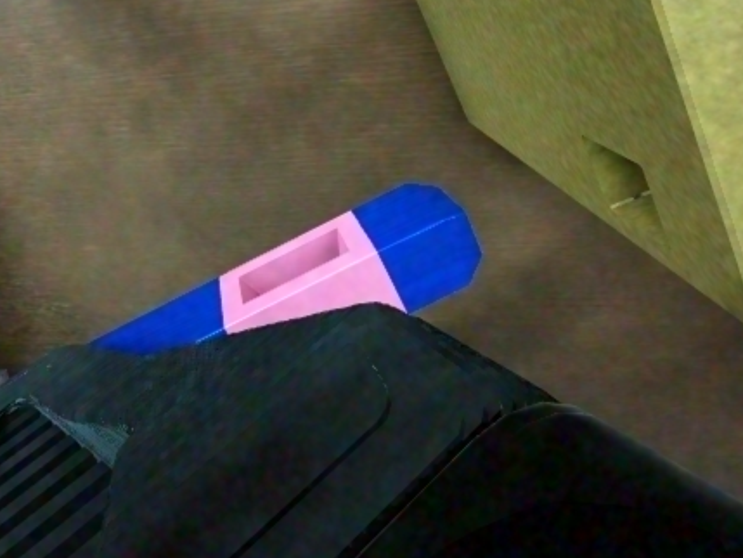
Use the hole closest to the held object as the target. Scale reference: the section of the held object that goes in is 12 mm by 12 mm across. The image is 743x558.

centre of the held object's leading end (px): (460, 219)
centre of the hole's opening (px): (623, 189)
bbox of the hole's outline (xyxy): [580, 134, 671, 251]
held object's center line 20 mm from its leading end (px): (338, 279)
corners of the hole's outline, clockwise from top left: (580, 134), (641, 165), (671, 251), (608, 208)
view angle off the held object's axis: 78°
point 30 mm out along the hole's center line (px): (426, 267)
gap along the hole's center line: 22.6 mm
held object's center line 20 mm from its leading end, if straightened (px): (335, 271)
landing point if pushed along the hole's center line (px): (616, 154)

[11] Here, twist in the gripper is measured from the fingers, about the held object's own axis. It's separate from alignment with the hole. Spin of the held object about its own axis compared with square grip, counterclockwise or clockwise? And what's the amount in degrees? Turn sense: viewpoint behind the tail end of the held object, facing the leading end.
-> 6° clockwise

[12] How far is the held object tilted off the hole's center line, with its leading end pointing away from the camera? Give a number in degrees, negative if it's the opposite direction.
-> +6

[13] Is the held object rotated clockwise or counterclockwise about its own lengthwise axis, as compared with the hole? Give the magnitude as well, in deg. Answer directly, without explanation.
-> 7° clockwise

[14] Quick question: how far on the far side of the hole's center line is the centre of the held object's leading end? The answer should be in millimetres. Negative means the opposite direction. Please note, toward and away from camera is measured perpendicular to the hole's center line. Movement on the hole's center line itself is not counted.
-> -4.9

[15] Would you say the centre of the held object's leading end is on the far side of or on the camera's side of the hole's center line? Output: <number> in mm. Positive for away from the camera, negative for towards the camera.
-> -4.9

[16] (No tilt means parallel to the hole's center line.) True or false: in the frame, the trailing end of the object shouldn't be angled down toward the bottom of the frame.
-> True
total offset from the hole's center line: 6.7 mm
